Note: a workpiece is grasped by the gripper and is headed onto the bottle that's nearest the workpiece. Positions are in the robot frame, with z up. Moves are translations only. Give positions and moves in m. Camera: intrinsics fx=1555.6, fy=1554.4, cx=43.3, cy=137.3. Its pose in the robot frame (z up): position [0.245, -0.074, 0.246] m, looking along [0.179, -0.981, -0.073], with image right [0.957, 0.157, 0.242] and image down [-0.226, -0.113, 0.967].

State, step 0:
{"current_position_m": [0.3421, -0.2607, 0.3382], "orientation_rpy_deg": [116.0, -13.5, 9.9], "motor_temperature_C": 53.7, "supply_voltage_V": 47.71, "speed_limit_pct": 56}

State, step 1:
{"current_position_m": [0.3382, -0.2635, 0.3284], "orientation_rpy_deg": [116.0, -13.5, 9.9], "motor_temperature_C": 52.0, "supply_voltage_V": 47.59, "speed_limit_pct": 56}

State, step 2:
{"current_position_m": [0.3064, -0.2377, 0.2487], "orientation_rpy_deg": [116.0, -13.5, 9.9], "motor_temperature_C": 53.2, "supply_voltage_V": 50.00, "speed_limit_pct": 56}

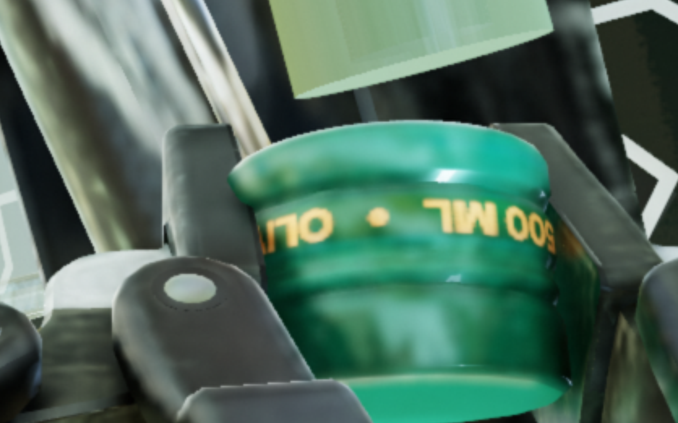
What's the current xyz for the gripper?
[0.3064, -0.2377, 0.2487]
